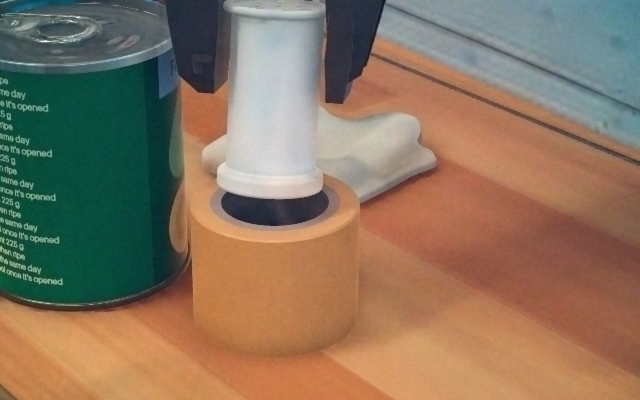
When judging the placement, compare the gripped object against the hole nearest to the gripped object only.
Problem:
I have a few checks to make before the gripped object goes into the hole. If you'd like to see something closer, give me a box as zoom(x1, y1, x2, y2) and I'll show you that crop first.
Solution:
zoom(120, 10, 440, 330)
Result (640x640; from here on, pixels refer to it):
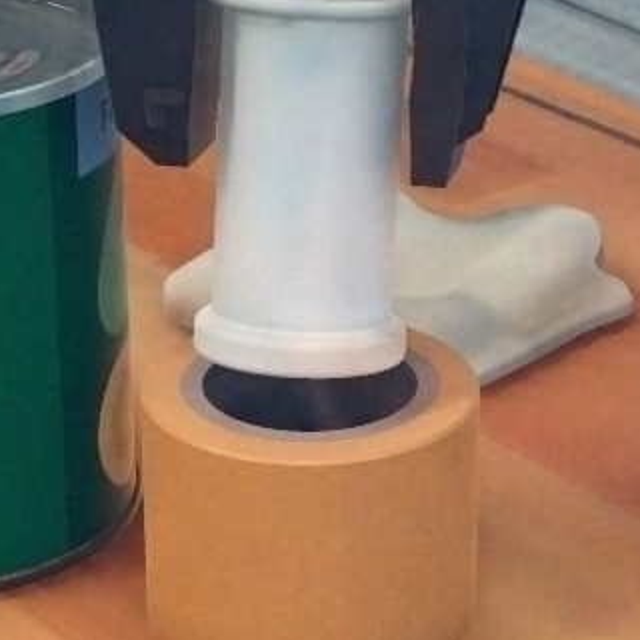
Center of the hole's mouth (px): (310, 382)
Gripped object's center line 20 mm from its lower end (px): (306, 213)
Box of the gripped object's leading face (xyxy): [193, 328, 404, 380]
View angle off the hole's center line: 64.0°
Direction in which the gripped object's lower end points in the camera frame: [-0.06, 0.97, 0.25]
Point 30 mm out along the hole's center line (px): (308, 185)
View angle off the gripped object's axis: 76.1°
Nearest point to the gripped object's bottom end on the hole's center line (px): (309, 347)
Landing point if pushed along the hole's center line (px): (299, 388)

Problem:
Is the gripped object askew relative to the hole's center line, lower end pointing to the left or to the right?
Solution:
Left

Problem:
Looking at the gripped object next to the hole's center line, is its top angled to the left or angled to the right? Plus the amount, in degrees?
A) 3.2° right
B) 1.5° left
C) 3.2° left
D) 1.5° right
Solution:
A

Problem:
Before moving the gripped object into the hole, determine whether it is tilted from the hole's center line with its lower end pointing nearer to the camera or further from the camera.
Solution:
Nearer

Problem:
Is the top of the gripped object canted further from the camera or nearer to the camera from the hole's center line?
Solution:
Further

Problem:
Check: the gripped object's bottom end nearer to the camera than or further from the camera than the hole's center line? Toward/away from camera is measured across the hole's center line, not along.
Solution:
Nearer

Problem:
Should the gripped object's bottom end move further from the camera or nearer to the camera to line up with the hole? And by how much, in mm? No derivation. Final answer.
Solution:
2 mm further
